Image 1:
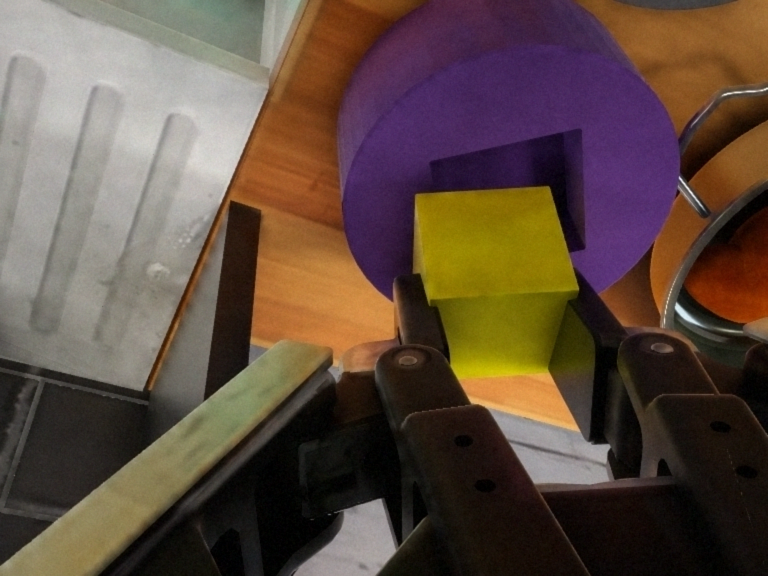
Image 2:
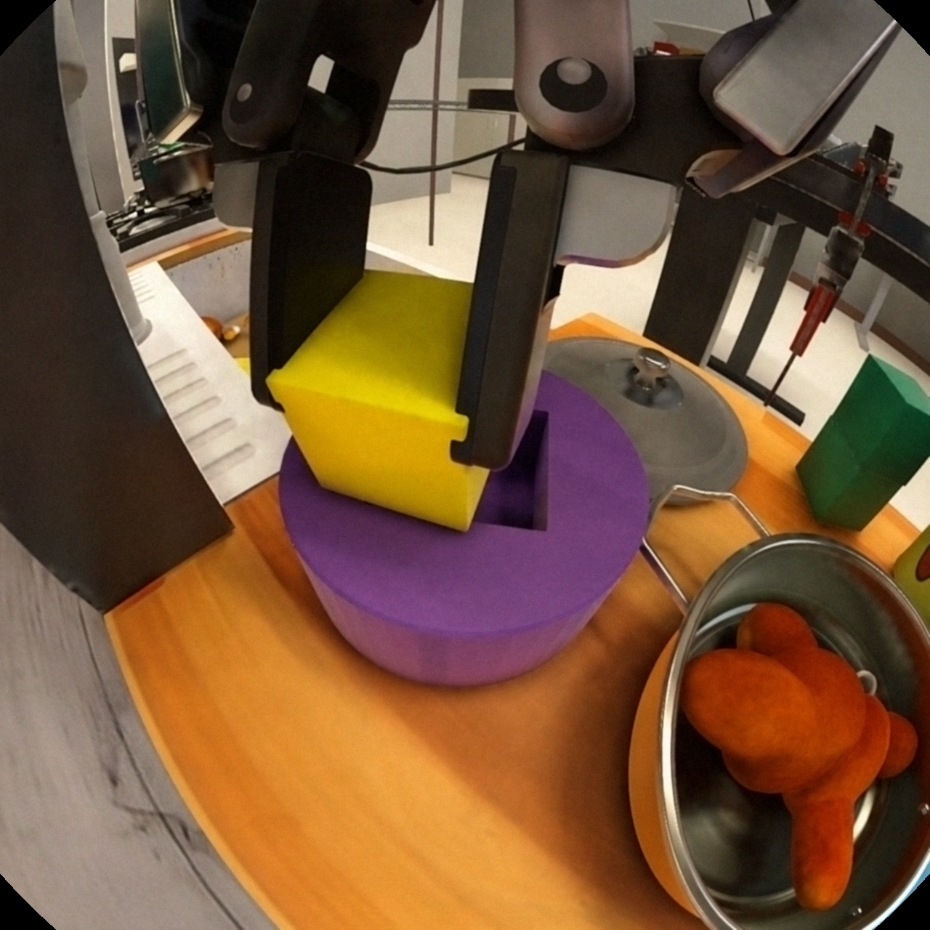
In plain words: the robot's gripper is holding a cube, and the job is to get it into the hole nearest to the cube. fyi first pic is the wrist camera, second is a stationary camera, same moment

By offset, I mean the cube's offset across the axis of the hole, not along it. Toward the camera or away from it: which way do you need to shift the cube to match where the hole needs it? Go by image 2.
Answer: Away
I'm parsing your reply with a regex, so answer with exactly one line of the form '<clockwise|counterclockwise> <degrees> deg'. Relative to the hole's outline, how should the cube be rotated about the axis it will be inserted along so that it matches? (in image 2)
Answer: counterclockwise 10.0 deg
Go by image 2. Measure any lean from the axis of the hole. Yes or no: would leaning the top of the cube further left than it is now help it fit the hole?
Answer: no
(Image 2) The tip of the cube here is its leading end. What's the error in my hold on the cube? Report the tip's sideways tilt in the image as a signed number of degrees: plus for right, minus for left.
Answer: 4.3°
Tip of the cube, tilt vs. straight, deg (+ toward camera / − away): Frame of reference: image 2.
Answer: -10.0°
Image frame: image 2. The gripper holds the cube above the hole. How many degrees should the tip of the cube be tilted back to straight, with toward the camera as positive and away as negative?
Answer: +10.0°
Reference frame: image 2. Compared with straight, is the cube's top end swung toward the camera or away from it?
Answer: The top end is swung toward the camera.
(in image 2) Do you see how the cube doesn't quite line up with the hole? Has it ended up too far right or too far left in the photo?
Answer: It's ended up too far left.
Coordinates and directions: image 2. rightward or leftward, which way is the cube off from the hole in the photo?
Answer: leftward
